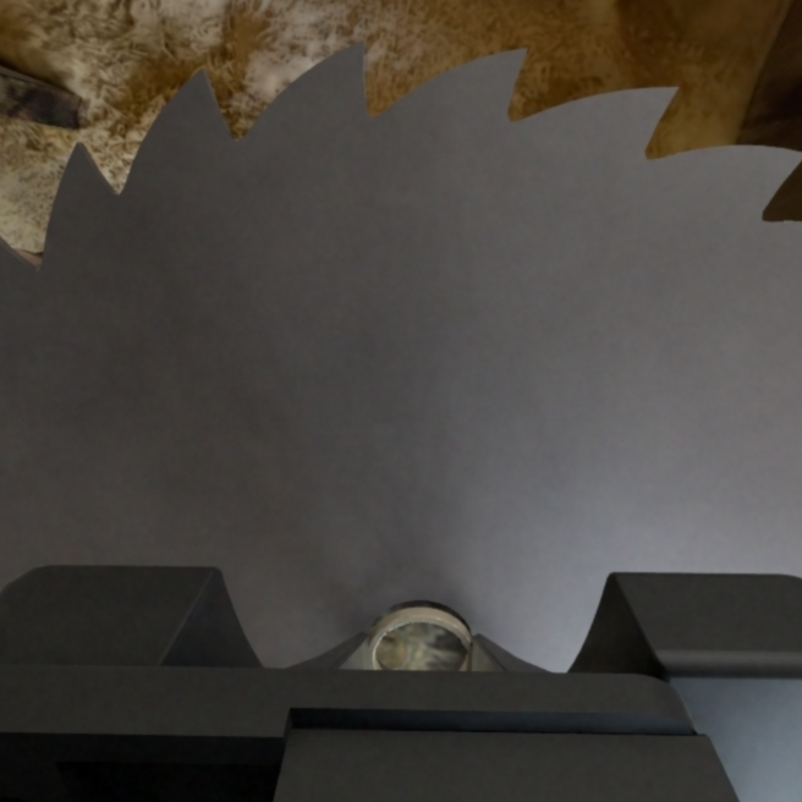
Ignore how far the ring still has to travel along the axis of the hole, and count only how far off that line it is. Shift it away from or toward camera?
Away
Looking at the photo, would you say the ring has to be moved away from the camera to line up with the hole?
Yes
